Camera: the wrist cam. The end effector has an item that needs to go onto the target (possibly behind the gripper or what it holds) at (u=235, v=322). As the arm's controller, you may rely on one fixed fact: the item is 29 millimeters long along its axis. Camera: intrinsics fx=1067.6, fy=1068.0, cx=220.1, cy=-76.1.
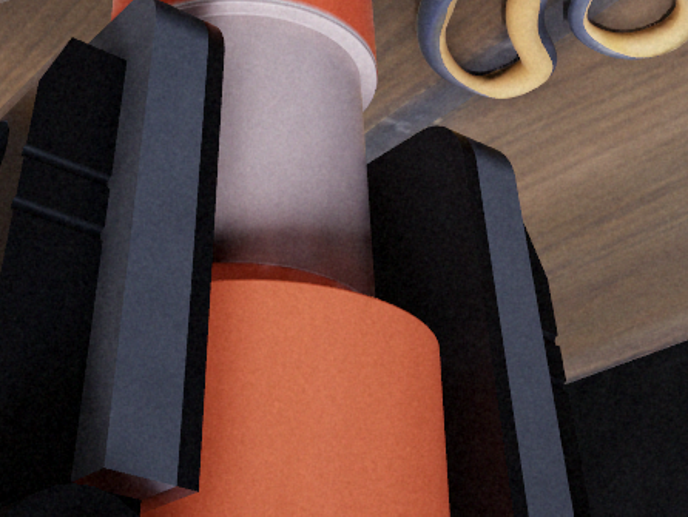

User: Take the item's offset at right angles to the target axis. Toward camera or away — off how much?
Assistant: 2.3 mm toward the camera.
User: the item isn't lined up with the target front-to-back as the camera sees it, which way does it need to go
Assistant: back, away from the camera
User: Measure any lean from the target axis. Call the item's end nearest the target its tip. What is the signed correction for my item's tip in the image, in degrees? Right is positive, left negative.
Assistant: -2°
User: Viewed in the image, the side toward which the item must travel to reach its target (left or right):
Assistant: Left
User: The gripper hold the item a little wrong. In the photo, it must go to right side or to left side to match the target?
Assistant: Left side
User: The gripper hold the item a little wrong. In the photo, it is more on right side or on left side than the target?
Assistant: Right side
